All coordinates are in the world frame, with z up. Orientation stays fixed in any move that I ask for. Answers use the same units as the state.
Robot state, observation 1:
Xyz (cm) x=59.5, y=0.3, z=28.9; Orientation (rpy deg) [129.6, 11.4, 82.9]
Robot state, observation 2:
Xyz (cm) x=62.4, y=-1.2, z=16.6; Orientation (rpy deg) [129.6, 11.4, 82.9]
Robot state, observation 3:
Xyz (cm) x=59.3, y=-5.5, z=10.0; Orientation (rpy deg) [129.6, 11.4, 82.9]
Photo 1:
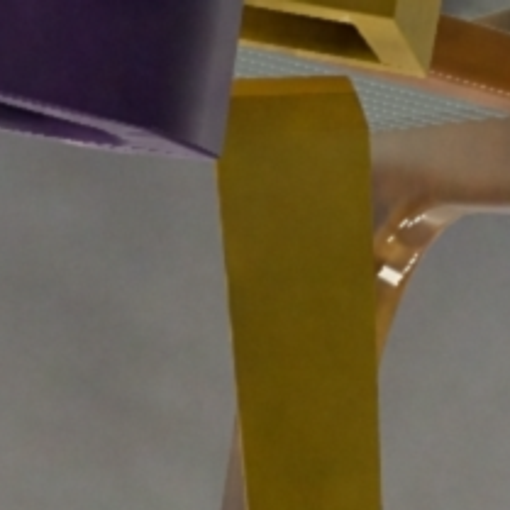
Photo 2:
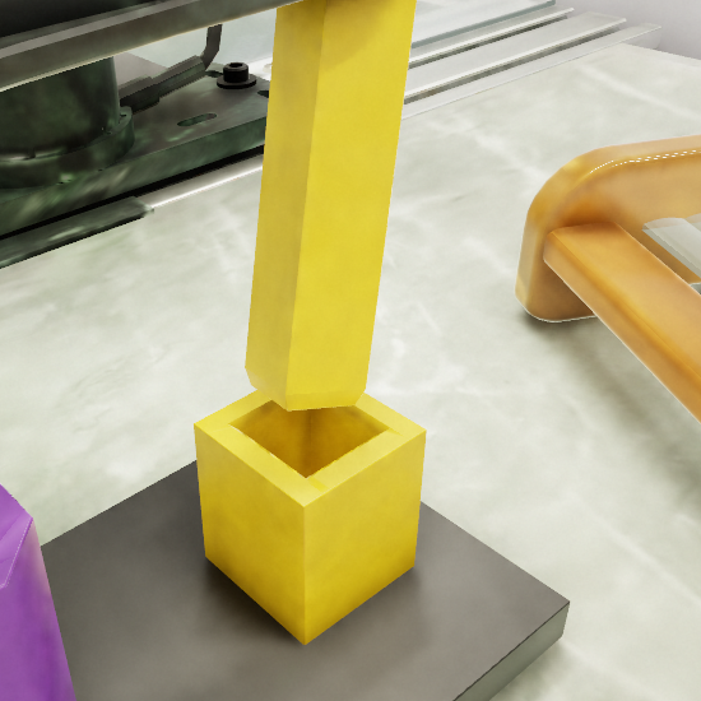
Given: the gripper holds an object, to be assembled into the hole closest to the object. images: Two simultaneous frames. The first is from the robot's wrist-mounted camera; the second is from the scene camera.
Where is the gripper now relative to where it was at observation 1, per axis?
x=-0.2, y=-5.8, z=-18.9
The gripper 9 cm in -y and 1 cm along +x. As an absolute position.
x=60.3, y=-14.5, z=10.0
